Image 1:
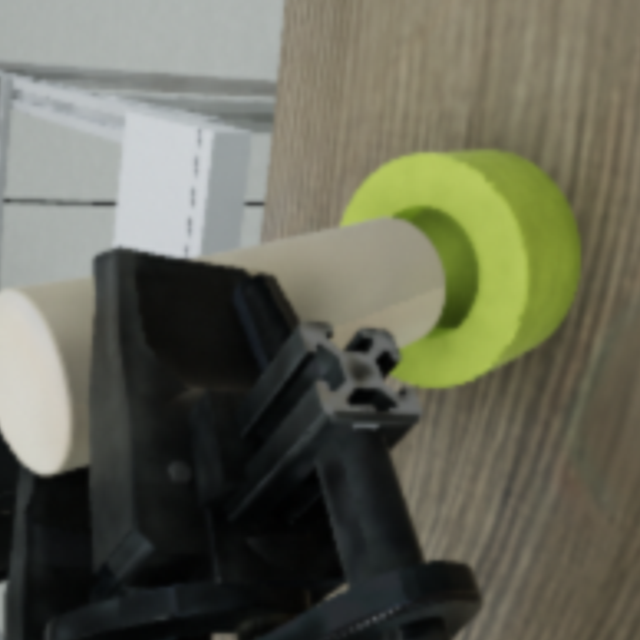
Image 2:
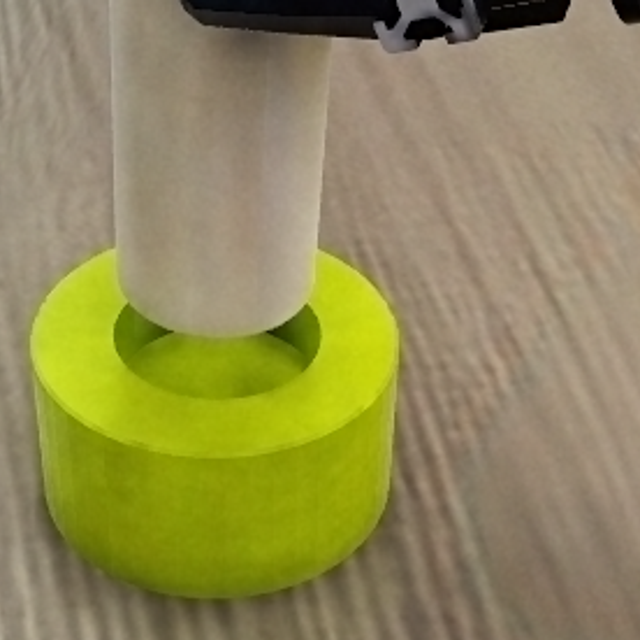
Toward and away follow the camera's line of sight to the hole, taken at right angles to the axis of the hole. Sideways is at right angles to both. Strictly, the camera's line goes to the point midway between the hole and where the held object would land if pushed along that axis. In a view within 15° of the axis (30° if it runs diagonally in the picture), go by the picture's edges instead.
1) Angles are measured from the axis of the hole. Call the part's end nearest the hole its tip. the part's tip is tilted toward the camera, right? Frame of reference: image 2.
no
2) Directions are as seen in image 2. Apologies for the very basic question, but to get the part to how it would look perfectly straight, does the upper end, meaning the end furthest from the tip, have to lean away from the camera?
Yes
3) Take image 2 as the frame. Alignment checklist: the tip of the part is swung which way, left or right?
left
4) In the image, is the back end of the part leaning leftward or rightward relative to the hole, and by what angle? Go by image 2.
Rightward, 2°
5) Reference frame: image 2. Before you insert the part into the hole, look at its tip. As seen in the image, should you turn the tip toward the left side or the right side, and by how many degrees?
The right side, 2 degrees
